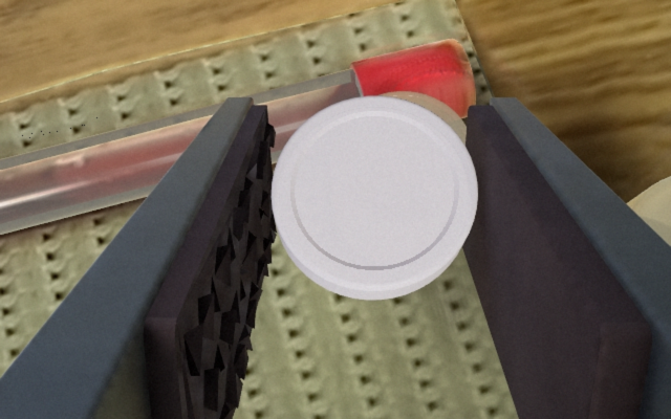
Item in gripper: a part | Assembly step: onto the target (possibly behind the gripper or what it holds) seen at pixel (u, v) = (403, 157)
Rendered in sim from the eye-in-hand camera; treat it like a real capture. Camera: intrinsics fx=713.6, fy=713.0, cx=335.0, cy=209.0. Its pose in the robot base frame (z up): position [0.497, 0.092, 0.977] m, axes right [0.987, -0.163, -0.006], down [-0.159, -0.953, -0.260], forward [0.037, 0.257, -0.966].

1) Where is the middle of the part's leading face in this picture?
(372, 203)
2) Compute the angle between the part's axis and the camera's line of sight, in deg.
17.7 degrees
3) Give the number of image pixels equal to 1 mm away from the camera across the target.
6.4
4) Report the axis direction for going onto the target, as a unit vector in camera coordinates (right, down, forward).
[0.01, 0.26, 0.97]
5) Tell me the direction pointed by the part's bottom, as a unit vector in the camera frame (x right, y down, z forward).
[0.02, 0.29, 0.96]
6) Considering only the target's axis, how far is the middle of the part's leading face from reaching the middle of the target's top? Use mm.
17 mm
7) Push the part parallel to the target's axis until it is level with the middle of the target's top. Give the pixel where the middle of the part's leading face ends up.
(367, 234)
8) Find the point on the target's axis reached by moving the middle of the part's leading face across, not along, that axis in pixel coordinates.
(414, 112)
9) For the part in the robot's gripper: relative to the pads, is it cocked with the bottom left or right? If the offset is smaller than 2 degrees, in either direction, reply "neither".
neither
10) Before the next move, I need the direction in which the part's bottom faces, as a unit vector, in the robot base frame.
[0.01, -0.04, -1.00]
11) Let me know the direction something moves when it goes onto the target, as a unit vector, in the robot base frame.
[0.00, 0.00, -1.00]
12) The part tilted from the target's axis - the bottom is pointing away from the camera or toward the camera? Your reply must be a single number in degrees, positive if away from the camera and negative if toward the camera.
-1.8
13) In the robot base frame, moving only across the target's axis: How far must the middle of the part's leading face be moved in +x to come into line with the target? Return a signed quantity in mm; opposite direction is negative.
+7
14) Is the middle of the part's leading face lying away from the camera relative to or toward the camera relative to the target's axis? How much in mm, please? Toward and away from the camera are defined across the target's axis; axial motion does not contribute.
Toward, 13 mm
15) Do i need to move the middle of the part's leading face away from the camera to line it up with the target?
Yes
